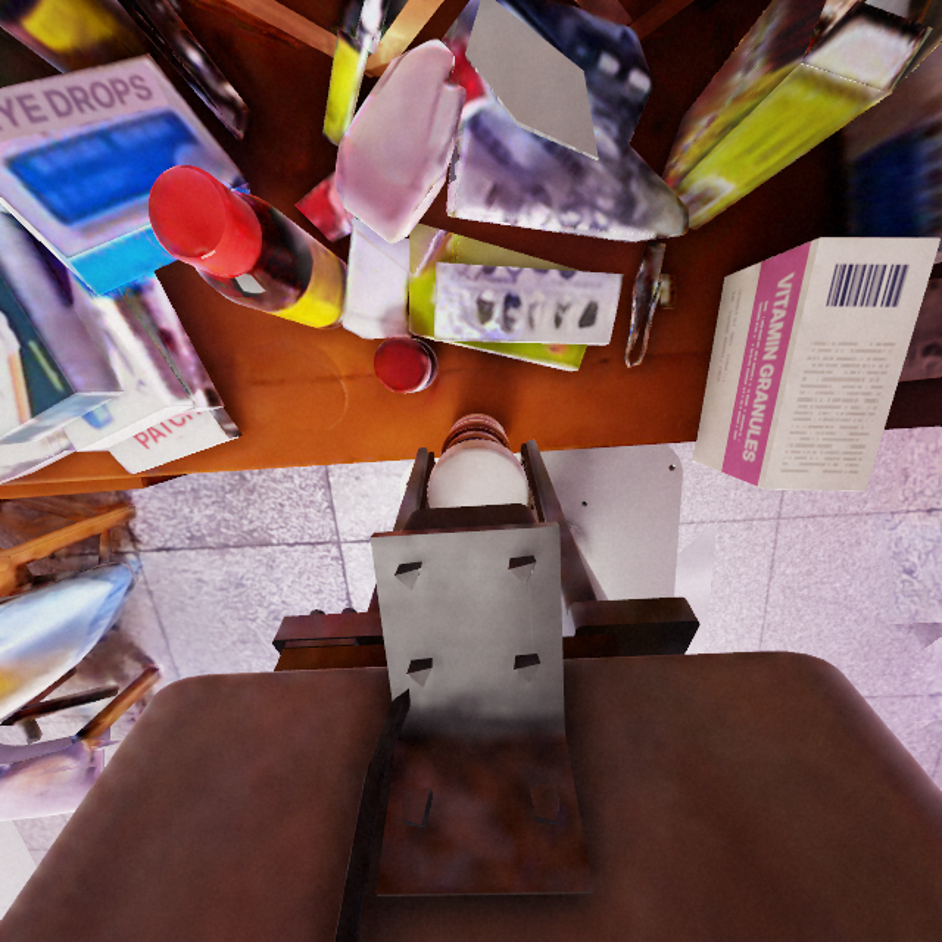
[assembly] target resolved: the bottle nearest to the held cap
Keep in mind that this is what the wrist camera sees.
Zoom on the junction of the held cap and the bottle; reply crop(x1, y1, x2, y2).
crop(400, 390, 580, 570)
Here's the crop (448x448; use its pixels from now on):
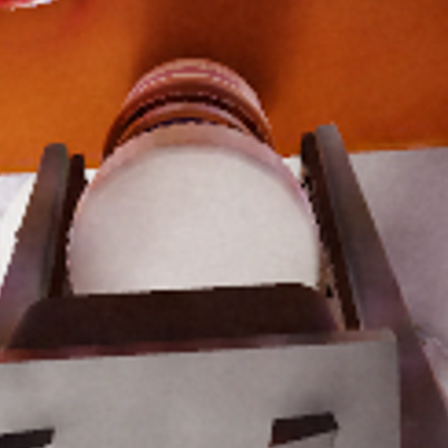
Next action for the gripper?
Tilt the held cap's back end 5 degrees up in the image, pivoting on its leading end. Move the held cap 2 mm left. Then guide it straight on.
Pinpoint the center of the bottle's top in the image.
(187, 192)
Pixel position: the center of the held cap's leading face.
(194, 238)
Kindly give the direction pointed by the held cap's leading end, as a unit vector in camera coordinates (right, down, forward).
[0.02, -0.32, 0.95]
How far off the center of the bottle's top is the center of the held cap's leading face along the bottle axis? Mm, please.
Unclear from nearly end-on: about 27 to 45 mm. A look from the side would help.
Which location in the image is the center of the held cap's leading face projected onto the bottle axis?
(183, 237)
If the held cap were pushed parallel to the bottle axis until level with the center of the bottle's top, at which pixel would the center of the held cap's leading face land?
(195, 193)
